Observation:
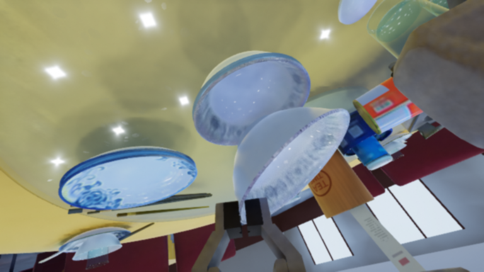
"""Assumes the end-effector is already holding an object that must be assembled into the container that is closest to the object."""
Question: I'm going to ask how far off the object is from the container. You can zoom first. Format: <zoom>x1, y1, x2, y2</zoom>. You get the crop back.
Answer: <zoom>120, 50, 340, 270</zoom>
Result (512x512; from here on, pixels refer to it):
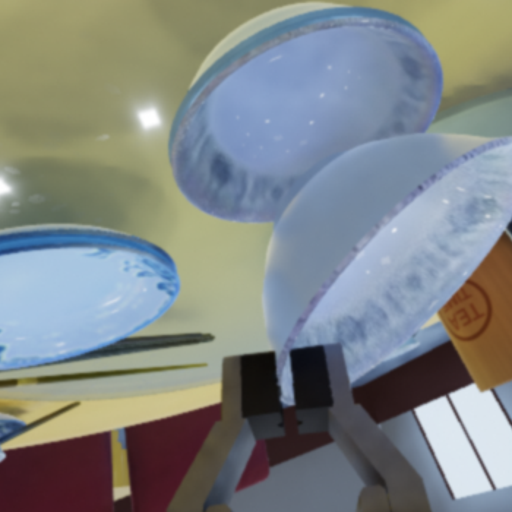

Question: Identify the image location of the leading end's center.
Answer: x=323, y=203

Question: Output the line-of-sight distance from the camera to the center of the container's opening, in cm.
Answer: 17.6 cm

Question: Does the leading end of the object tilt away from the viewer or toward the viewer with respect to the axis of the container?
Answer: Away

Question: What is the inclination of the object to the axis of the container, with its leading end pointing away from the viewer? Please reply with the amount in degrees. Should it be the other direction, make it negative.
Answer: +4

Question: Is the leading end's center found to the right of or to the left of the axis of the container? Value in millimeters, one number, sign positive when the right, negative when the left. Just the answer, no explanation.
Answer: -7

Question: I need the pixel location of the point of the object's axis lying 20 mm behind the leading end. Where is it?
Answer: x=358, y=235

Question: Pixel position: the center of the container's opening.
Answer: x=314, y=145

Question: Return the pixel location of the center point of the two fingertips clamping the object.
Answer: x=283, y=354

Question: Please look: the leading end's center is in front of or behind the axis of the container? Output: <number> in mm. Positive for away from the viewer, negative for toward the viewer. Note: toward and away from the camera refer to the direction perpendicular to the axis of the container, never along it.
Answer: +6

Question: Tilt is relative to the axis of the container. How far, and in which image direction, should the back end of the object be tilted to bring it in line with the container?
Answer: 19° to the left

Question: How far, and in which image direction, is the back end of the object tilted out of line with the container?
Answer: 19° to the right

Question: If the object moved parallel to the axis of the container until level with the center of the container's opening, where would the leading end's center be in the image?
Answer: x=303, y=159

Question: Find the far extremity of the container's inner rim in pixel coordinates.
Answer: x=339, y=201

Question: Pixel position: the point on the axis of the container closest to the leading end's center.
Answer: x=336, y=190
